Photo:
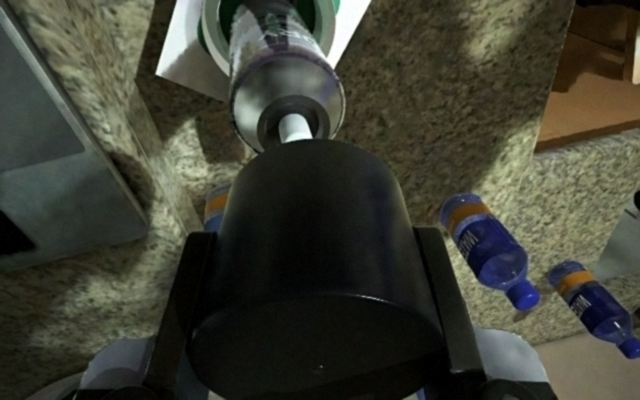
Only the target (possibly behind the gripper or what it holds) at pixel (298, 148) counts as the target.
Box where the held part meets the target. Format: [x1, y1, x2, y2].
[210, 80, 490, 360]
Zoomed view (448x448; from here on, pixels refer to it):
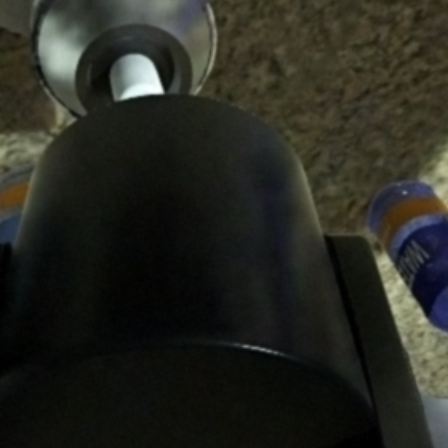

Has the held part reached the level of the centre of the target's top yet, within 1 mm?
no
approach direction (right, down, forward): [-0.18, -0.62, 0.77]
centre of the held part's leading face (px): (169, 212)

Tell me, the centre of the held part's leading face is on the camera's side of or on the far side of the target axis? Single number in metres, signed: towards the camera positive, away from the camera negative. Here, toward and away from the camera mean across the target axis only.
+0.0001
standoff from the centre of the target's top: 0.0378 m
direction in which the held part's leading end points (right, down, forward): [-0.02, -0.65, 0.76]
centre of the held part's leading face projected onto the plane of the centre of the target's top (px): (141, 108)
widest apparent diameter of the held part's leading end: 279 px
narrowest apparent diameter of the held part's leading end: 207 px
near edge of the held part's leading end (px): (137, 95)
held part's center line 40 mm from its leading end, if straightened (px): (219, 403)
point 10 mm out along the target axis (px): (148, 131)
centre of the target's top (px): (142, 109)
